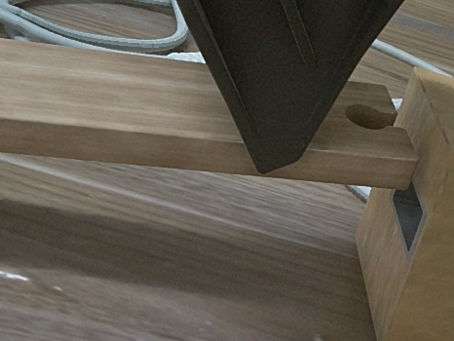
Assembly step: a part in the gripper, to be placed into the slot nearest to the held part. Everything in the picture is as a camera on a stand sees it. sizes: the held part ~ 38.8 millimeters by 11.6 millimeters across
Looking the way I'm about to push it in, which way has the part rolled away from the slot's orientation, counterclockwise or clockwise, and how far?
Clockwise, 14°.
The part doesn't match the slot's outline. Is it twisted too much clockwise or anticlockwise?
clockwise
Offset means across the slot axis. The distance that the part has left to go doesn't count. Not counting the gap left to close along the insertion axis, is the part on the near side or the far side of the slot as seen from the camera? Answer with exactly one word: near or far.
far
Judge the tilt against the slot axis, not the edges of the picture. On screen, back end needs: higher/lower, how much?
Higher, 9°
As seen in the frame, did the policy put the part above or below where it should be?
Above
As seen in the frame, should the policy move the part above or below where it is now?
Below
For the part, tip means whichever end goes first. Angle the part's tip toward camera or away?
toward
